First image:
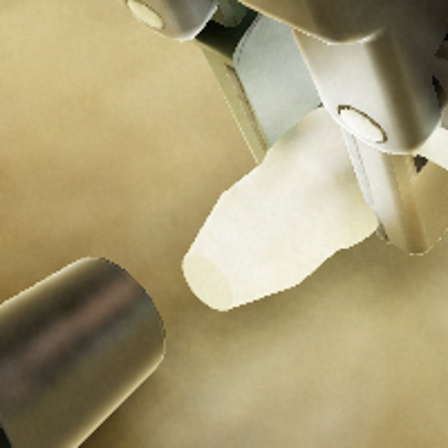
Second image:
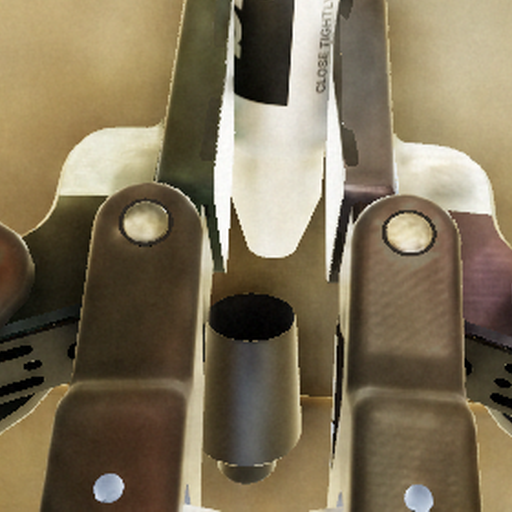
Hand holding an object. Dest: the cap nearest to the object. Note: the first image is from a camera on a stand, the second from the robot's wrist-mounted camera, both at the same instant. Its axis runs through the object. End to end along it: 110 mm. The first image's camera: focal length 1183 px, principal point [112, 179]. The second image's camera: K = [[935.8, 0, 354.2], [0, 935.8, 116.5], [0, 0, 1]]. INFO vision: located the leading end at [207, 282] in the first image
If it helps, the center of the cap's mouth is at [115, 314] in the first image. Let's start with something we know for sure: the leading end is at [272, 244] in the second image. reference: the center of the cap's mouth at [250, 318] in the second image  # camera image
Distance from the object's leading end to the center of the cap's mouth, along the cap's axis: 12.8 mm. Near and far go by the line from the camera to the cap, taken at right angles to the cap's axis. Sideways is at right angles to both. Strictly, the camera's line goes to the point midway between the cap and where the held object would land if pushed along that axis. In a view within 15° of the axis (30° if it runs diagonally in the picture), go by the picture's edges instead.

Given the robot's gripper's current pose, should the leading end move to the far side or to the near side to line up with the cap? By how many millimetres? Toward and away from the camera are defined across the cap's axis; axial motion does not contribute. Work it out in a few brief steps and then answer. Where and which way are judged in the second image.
The second image: leading end at [272, 244], cap at [250, 318]
The first image: leading end at [207, 282], cap at [115, 314]
Let g be the gap along the axis, d the offset away from the second image's camera, and s the offset to the right in the second image
s ≈ 3.1 mm
In the second image it looks 11.8 mm out along the axis: 0.84 g + 0.54 d - 0.01 s = 11.8
In the first image it looks 11.0 mm out along the axis: 0.86 g - 0.44 d + 0.27 s = 11.0
Solving: g = 12.8 mm, d = 2.0 mm
Answer: 2.0 mm to the near side
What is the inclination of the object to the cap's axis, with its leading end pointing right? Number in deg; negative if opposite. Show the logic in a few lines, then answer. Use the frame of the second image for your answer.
Leading end at [272, 244]
30 mm back along its center line: [282, 74]
If it were straight, that would be at [278, 68]
The difference has a component of 4.6 px right
At about 6.64 px/mm, that's 4.6 / 6.64 = 0.7 mm
Its tail end leans asin(0.7 / 30) = 1° that way, so its leading end points left
Answer: -1
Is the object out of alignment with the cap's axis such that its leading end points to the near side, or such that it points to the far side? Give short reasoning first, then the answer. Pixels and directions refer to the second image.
Leading end at [272, 244]
30 mm back along its center line: [282, 74]
If it were straight, that would be at [278, 68]
The difference has a component of 4.6 px to the near side
At about 2.01 px/mm, that's 4.6 / 2.01 = 2.3 mm
Its tail end leans asin(2.3 / 30) = 4° that way, so its leading end points to the far side
Answer: Far side
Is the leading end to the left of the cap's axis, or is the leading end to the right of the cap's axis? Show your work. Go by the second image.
Leading end at [272, 244], cap at [250, 318]
Gap along the axis ≈ 12.8 mm
Pushed straight in, it lands at [269, 312]
Its miss has a component of 18.7 px right
Scale that way ≈ 6.02 px/mm
Offset = 18.7 / 6.02 = 3.1 mm
Answer: Right
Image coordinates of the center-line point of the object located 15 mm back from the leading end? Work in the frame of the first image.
[286, 217]
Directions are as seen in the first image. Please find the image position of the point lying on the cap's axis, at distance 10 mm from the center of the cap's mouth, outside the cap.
[173, 269]
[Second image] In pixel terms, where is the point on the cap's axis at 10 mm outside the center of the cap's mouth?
[252, 264]
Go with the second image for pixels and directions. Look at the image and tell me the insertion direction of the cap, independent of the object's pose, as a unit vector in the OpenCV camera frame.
[-0.06, 0.94, 0.35]
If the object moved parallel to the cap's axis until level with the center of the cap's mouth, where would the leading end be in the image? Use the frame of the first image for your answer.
[135, 339]
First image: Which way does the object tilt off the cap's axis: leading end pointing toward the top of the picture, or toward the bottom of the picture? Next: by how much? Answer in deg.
1° down
